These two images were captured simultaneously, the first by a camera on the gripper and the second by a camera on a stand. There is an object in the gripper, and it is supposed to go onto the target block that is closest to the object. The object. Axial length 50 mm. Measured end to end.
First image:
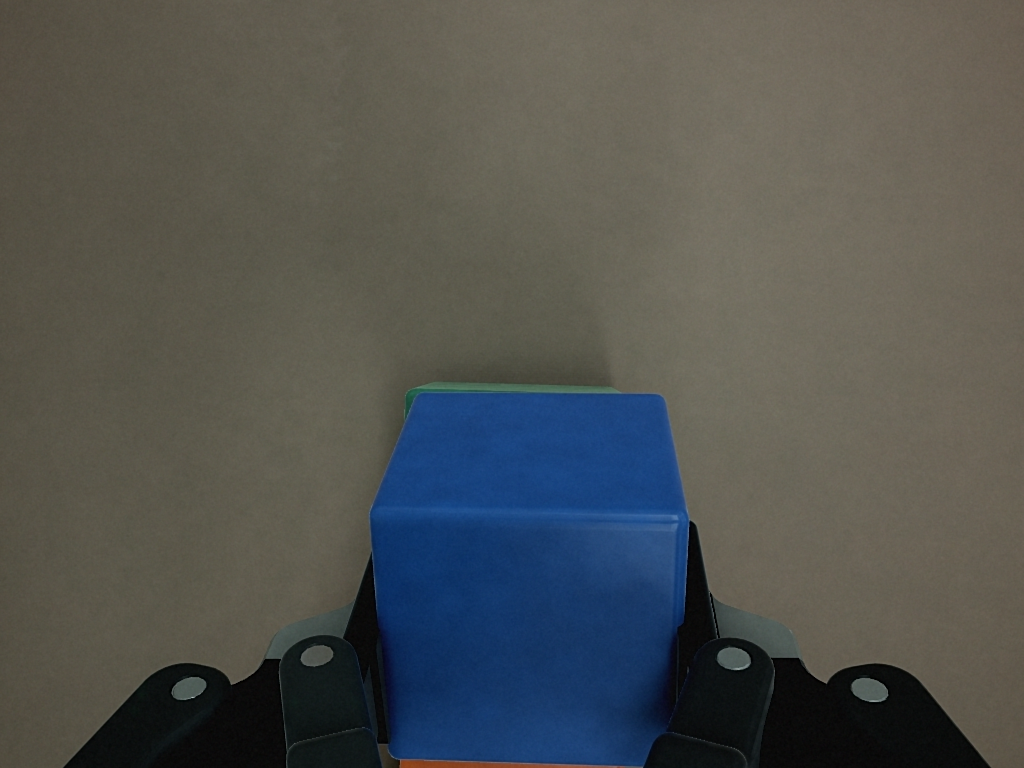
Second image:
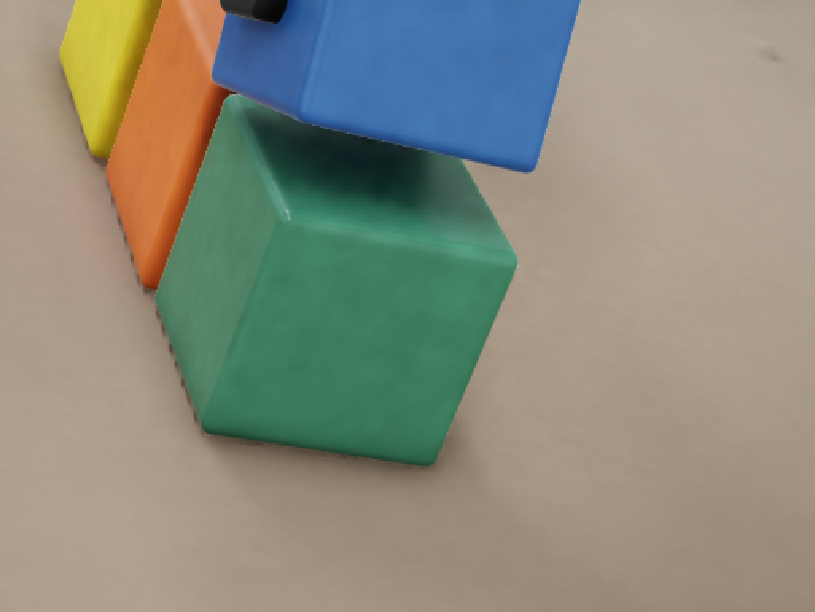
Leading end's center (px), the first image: (540,500)
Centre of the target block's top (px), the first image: (515,506)
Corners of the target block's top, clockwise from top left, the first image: (404,389), (632,395), (625,622), (399,615)
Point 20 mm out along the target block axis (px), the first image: (512,521)
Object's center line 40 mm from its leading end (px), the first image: (531,612)
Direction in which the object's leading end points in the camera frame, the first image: [0.06, -0.37, 0.93]
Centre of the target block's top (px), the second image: (372,172)
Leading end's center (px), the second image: (368,128)
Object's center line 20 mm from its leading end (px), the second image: (395,26)
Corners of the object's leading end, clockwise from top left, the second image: (206,81), (430,133), (537,177), (298,122)
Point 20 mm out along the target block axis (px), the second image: (407,82)
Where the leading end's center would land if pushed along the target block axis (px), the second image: (350,174)
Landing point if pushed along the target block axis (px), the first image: (540,493)
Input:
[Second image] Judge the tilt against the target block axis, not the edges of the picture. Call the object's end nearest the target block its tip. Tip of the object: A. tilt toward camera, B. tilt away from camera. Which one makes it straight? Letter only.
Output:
B
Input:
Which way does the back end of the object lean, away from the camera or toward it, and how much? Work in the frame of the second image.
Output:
Away from the camera, 19 degrees.
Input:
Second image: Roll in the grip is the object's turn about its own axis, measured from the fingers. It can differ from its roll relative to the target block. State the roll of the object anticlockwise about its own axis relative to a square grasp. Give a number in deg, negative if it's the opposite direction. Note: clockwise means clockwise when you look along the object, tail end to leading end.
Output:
-1
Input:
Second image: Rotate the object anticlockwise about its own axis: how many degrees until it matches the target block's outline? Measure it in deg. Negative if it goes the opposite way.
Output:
-2
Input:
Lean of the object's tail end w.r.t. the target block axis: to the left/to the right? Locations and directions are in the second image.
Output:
Left
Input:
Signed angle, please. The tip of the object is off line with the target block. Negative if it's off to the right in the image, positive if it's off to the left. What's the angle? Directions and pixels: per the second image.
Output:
-7°
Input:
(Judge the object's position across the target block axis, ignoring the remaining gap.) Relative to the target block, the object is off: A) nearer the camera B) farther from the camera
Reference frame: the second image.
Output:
A
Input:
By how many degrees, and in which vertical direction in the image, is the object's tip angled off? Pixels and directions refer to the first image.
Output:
20° up
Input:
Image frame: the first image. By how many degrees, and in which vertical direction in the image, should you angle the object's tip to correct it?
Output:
20° down
